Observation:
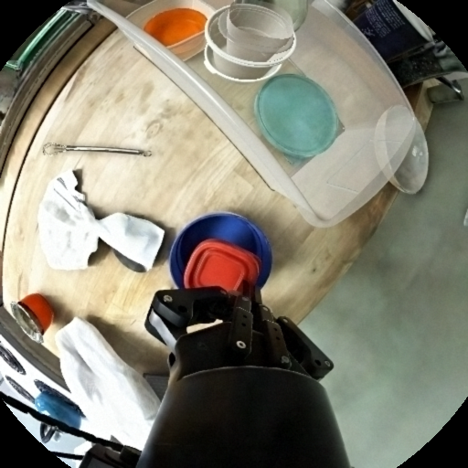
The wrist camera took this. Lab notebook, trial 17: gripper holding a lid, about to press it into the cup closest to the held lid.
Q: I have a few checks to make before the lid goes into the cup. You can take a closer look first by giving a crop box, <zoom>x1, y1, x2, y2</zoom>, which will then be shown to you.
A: <zoom>130, 190, 310, 370</zoom>
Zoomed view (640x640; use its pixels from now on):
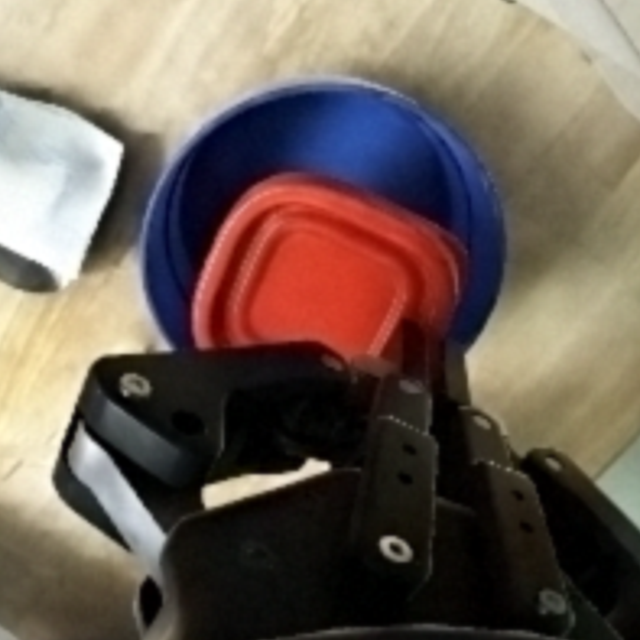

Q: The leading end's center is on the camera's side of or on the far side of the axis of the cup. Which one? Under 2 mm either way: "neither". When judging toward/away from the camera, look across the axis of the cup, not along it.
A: far side

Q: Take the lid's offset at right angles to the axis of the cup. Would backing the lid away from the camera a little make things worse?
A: Yes

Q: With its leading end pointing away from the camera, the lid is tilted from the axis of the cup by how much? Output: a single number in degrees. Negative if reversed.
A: +6

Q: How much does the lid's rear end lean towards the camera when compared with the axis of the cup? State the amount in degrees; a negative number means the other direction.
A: +6

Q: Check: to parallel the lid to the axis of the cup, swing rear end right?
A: yes

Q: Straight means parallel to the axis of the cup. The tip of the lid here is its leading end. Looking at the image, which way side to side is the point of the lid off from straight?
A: Right
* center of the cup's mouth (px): (326, 270)
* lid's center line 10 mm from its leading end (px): (326, 312)
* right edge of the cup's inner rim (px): (499, 235)
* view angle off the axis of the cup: 24°
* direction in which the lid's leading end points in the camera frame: [0.06, -0.18, 0.98]
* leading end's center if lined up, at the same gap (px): (328, 281)
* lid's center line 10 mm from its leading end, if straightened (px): (333, 314)
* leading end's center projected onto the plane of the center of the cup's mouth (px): (328, 286)
